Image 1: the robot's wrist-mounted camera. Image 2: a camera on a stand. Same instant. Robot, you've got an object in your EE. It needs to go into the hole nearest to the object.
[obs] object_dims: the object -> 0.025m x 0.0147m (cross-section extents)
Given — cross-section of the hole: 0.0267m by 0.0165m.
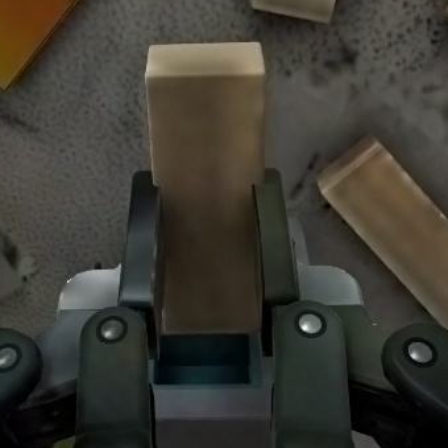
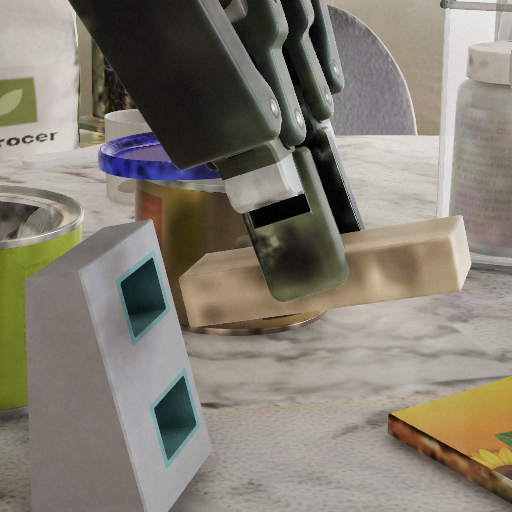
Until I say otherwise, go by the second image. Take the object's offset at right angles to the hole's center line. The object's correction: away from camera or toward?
Away from the camera.

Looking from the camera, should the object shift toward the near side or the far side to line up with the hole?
Far side
